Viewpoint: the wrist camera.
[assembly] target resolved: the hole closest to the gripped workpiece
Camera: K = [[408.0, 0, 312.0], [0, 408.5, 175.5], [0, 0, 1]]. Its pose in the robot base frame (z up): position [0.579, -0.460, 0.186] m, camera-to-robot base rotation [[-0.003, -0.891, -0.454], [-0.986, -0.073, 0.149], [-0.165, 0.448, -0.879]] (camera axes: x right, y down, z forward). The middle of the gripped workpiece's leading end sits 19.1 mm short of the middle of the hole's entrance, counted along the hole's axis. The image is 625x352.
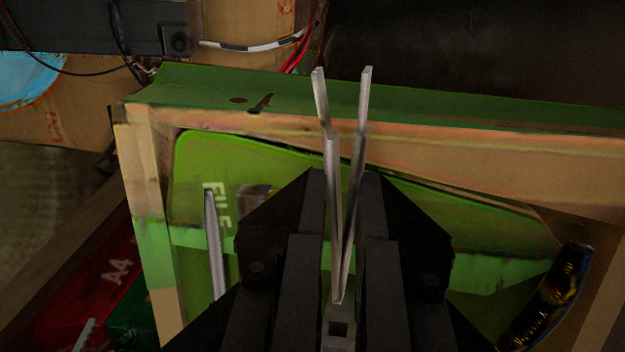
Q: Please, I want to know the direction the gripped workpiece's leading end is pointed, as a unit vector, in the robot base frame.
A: [-0.99, 0.02, -0.13]
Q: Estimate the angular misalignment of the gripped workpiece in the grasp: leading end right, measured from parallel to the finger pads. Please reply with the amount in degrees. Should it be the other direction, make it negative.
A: 2
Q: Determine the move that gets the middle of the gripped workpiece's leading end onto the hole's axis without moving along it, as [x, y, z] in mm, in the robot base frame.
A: [0.0, 0.0, -1.5]
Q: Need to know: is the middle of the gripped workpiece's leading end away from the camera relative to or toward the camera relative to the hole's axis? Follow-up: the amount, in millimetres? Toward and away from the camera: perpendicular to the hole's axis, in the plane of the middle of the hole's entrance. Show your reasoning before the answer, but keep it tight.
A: Leading end at [338, 299], hole at [337, 329]
Gap along the axis ≈ 19.1 mm
Pushed straight in, it lands at [337, 331]
Its miss has a component of 2.7 px toward the camera
Scale that way ≈ 1.78 px/mm
Offset = 2.7 / 1.78 = 1.5 mm
Final answer: Toward, 1.5 mm
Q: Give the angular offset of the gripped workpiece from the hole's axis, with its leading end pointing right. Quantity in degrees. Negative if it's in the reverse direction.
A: -1
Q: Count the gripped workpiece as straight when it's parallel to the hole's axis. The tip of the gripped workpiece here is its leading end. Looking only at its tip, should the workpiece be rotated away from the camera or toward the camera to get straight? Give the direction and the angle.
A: Toward the camera, 8°
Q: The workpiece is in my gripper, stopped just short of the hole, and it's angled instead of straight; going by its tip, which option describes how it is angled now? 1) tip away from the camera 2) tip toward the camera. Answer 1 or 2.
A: 1
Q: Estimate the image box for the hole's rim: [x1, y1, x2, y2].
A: [326, 320, 347, 337]
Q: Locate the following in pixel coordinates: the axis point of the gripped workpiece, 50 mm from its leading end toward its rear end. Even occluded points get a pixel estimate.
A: [342, 206]
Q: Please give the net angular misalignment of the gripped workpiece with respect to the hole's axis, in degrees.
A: 8°
